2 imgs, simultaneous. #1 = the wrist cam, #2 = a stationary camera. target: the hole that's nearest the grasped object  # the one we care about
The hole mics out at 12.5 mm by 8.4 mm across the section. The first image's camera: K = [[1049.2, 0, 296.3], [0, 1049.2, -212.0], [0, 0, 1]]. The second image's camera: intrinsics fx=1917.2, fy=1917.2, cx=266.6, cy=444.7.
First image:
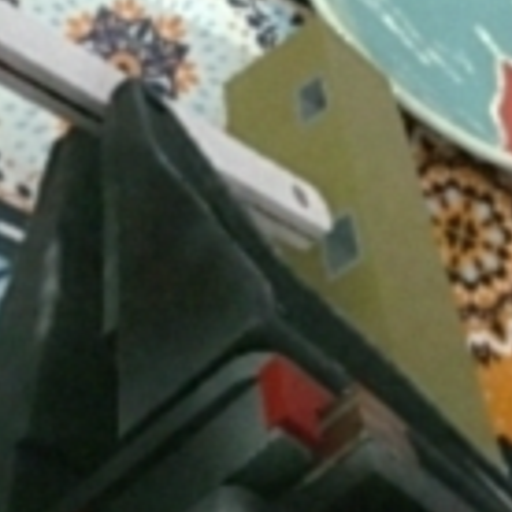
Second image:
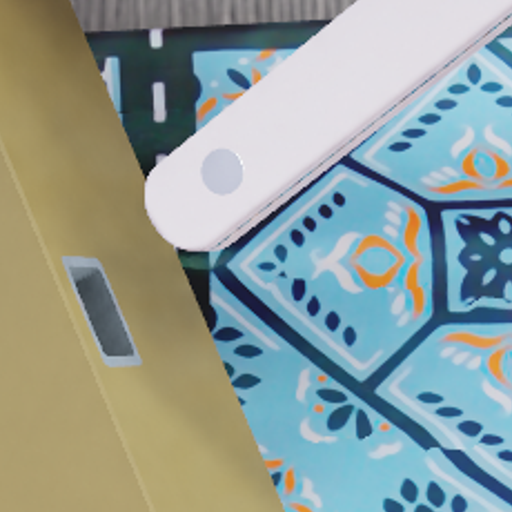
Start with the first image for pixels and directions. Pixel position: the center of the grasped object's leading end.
[317, 223]

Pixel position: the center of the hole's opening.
[340, 243]

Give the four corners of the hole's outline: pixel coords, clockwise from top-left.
[322, 230], [350, 211], [359, 256], [330, 275]

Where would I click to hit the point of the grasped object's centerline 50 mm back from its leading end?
[168, 138]

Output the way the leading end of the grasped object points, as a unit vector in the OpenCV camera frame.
[0.59, 0.57, 0.57]

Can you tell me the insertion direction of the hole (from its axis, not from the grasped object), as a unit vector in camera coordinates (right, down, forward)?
[0.62, 0.65, 0.43]

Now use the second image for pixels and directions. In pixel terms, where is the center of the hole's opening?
[102, 311]

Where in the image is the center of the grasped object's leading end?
[166, 227]

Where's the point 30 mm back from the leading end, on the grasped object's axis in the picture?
[354, 76]

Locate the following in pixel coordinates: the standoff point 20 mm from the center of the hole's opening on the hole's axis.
[231, 241]

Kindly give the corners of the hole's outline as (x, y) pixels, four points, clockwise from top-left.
[67, 265], [99, 267], [136, 355], [104, 356]

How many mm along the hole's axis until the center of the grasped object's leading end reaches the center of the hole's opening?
14 mm

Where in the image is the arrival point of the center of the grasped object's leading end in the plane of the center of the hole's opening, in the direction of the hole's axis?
[75, 277]

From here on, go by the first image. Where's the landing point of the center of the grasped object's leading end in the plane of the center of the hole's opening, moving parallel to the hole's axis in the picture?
[355, 253]

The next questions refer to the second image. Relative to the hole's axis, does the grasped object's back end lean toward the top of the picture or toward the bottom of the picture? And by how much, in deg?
Up, 9 degrees

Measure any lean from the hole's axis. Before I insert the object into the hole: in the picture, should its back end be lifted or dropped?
Dropped

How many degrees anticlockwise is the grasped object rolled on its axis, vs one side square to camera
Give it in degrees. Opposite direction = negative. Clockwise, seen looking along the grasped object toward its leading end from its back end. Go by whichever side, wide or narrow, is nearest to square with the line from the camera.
-15

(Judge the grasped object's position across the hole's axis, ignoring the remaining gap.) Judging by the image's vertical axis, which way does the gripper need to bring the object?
Down

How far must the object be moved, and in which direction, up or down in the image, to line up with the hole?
5 mm down

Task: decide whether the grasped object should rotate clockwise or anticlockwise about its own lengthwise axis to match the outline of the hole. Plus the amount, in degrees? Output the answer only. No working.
Clockwise, 3 degrees

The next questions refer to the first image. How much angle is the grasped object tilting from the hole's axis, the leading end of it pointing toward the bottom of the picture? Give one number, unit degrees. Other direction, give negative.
-5

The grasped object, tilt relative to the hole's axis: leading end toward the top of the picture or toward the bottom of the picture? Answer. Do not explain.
Up
